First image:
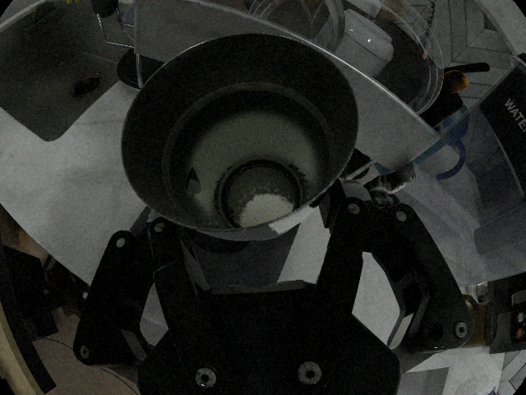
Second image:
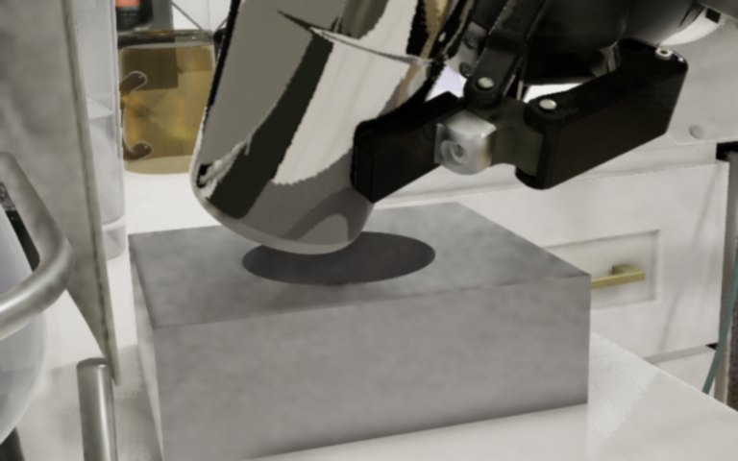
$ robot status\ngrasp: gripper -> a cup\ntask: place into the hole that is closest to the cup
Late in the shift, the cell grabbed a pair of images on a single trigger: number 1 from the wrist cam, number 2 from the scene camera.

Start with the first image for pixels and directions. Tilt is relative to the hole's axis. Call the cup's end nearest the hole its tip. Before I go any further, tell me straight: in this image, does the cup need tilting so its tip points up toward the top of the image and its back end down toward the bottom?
No

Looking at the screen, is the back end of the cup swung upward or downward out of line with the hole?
downward

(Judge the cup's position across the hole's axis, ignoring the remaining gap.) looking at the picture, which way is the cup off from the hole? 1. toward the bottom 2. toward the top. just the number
2

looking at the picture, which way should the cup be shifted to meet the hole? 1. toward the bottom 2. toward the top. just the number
1

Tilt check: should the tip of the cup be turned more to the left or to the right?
left
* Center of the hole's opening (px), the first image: [222, 210]
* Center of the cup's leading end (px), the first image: [260, 198]
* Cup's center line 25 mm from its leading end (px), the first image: [256, 186]
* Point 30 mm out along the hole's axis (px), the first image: [231, 191]
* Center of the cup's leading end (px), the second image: [272, 210]
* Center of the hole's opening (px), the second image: [338, 255]
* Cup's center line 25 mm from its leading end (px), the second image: [297, 142]
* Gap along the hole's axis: 11.8 mm
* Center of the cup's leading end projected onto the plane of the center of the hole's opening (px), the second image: [274, 246]
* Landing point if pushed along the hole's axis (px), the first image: [255, 204]

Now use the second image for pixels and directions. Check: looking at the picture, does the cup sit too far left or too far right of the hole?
Too far left

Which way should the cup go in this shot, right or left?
It should go right.

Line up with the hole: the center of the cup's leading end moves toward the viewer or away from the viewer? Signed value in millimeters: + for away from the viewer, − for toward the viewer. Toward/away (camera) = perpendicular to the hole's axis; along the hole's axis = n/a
-14.6

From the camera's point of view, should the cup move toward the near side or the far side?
Toward the near side.
